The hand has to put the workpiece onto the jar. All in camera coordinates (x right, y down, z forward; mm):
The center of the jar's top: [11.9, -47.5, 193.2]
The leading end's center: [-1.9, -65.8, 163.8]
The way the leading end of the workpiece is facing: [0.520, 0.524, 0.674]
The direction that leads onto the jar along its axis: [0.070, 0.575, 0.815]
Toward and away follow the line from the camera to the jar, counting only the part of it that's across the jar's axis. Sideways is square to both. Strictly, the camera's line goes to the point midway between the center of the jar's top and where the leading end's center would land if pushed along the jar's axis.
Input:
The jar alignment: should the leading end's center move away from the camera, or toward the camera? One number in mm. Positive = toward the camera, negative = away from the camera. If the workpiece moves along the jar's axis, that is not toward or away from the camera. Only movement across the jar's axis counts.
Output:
-1.8
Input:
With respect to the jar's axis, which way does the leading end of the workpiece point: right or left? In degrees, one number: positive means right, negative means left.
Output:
27
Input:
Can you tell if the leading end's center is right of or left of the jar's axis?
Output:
left
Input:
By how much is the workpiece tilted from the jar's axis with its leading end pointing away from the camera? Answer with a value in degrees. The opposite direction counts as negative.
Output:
-3
